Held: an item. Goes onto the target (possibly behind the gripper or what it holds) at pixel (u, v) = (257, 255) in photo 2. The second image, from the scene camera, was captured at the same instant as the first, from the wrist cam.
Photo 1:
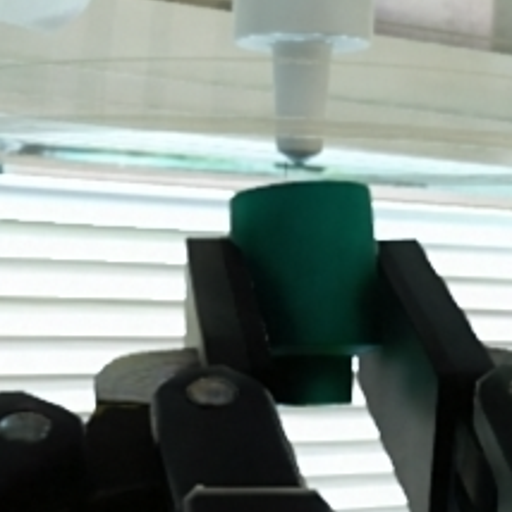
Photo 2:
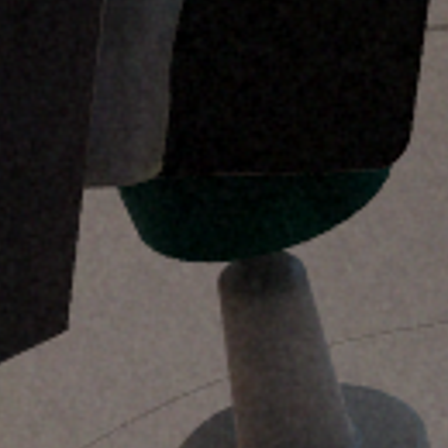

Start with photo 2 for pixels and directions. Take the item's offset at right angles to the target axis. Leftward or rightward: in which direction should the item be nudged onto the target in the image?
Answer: Leftward
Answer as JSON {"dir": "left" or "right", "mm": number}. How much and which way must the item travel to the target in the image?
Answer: {"dir": "left", "mm": 1.4}
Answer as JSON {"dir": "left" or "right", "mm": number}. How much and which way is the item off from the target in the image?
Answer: {"dir": "right", "mm": 1.4}
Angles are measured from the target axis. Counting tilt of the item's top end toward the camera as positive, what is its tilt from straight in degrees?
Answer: 2°
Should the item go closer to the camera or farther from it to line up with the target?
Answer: Closer
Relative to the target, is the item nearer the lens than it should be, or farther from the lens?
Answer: Farther
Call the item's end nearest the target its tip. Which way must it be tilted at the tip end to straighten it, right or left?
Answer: left
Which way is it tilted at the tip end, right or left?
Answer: right
